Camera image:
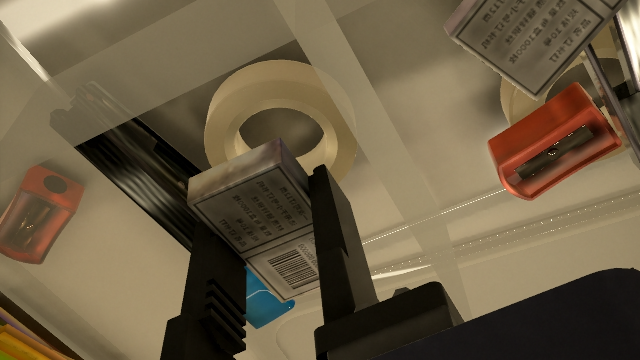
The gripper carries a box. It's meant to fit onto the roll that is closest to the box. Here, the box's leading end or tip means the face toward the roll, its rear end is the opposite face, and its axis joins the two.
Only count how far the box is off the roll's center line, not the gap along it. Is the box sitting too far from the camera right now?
Yes

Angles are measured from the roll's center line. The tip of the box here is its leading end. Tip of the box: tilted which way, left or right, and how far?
4° to the left

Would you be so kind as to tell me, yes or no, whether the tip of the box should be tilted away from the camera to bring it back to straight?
Yes

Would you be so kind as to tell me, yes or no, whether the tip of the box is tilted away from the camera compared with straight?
No

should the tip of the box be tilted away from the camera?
yes
